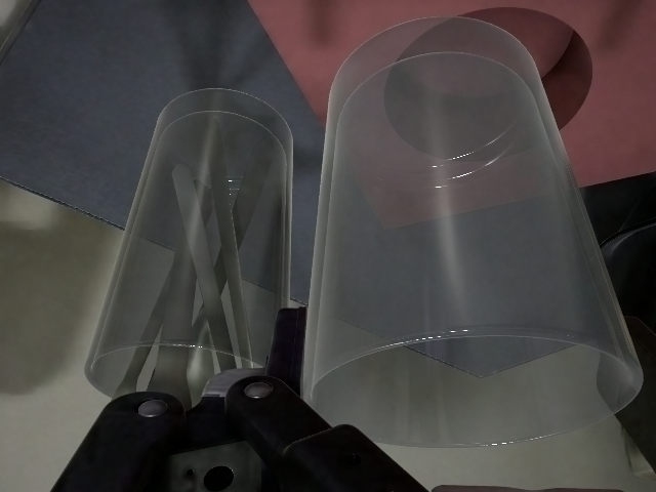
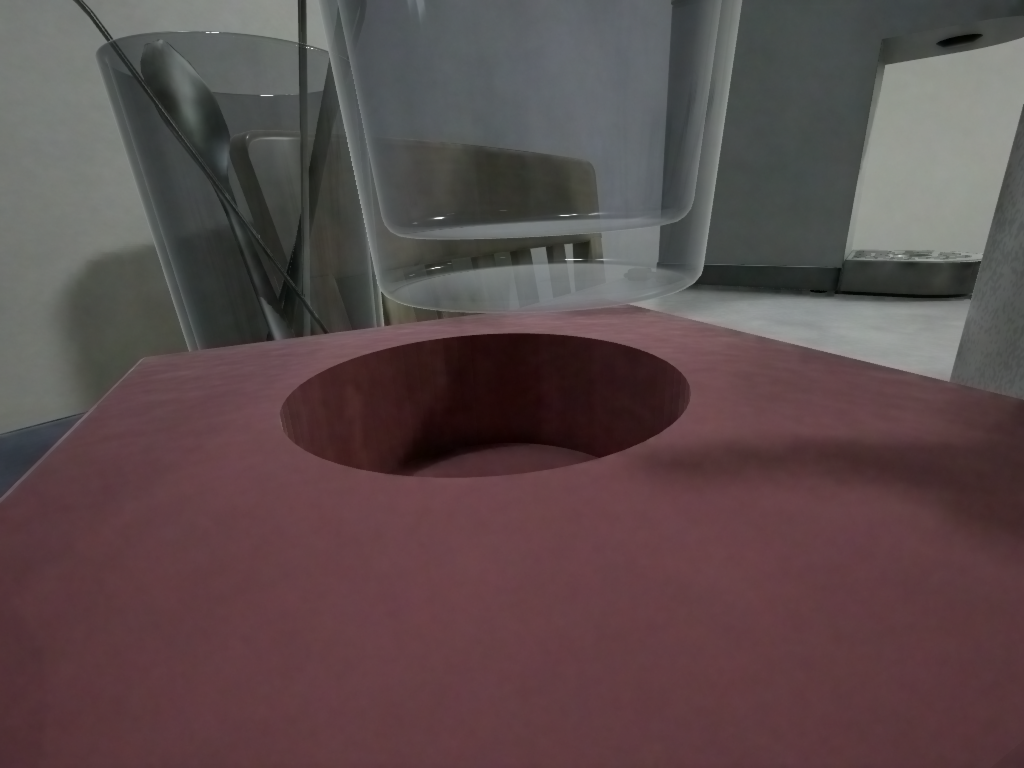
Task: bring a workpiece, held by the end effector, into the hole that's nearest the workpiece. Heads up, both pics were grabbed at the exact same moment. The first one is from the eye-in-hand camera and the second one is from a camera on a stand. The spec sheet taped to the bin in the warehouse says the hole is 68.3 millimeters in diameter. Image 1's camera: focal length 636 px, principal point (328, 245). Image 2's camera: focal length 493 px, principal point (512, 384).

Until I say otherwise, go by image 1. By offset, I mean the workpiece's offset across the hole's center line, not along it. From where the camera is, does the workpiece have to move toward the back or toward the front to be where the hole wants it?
back

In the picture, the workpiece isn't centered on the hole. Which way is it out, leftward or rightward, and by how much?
Leftward, 17.1 mm

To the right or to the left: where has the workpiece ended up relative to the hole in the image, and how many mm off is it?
To the left, 17.1 mm
